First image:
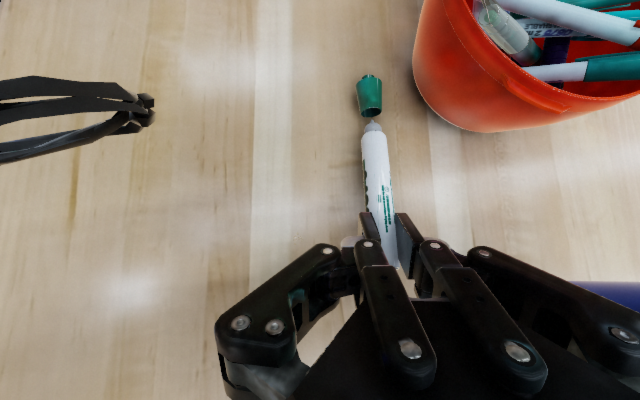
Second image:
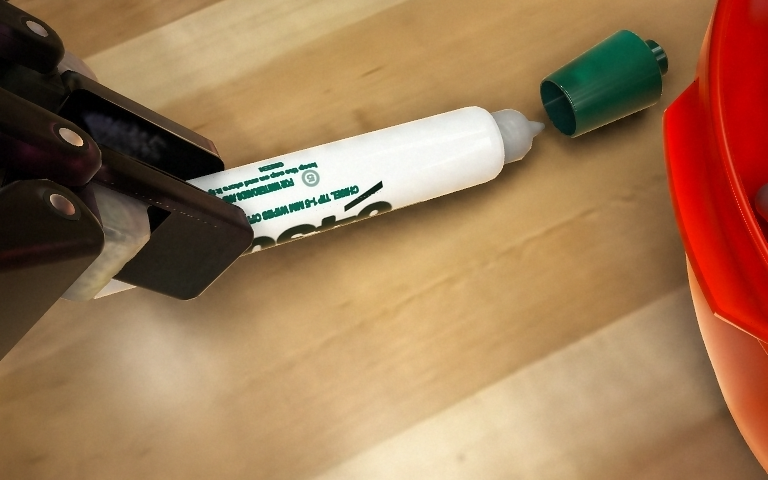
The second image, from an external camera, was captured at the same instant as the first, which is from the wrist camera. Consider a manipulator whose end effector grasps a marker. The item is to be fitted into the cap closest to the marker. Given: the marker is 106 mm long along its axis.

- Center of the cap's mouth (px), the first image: [371, 112]
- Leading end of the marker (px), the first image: [372, 120]
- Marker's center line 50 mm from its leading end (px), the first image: [377, 181]
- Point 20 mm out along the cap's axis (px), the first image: [373, 139]
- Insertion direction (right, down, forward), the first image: [-0.05, -0.98, 0.17]
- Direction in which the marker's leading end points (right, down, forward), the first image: [0.01, -0.92, 0.39]
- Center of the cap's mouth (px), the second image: [558, 108]
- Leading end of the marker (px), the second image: [543, 125]
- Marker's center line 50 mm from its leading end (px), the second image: [343, 182]
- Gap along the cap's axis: 5 mm
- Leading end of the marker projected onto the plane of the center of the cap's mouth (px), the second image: [559, 117]
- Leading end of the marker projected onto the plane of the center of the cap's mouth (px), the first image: [371, 114]
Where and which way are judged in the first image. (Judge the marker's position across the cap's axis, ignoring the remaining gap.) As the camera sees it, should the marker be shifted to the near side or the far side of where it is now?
the near side
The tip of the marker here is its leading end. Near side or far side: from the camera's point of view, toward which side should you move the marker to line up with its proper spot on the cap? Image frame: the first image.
Near side
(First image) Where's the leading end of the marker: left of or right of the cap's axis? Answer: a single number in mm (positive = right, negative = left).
0
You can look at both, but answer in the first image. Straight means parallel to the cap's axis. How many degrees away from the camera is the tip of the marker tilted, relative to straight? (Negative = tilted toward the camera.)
13°
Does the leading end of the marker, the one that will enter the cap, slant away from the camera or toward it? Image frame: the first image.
away
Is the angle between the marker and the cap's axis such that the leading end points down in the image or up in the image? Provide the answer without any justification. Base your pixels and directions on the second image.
Down
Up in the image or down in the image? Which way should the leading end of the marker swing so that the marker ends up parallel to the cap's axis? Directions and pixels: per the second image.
Up
